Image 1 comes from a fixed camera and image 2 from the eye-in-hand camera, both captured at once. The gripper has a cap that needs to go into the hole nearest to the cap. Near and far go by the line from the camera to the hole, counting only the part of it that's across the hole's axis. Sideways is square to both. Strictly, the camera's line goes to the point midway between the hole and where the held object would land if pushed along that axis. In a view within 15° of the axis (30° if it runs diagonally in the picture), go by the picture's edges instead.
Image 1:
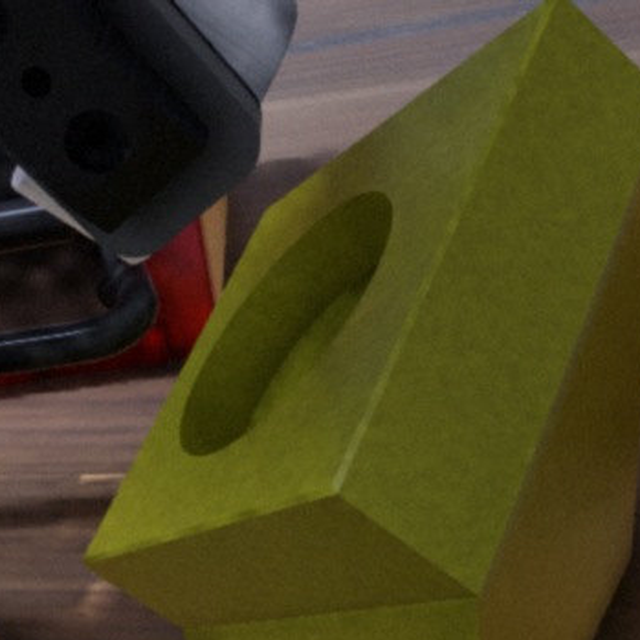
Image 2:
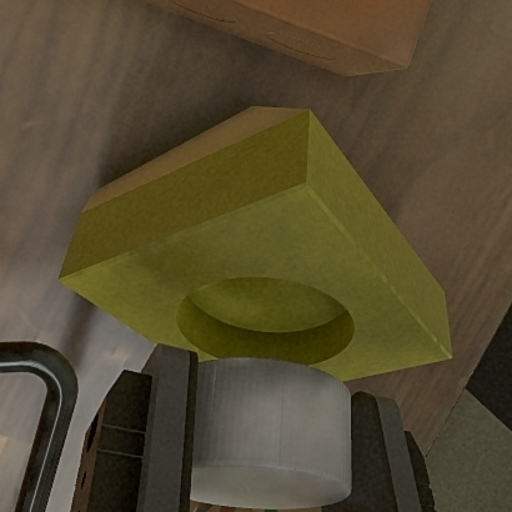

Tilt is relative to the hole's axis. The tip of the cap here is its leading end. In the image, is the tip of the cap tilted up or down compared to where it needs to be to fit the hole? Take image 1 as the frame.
up

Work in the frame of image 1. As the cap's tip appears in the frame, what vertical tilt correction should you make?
Tip tilted down

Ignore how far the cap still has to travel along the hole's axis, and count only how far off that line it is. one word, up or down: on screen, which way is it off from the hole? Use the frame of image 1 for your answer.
up
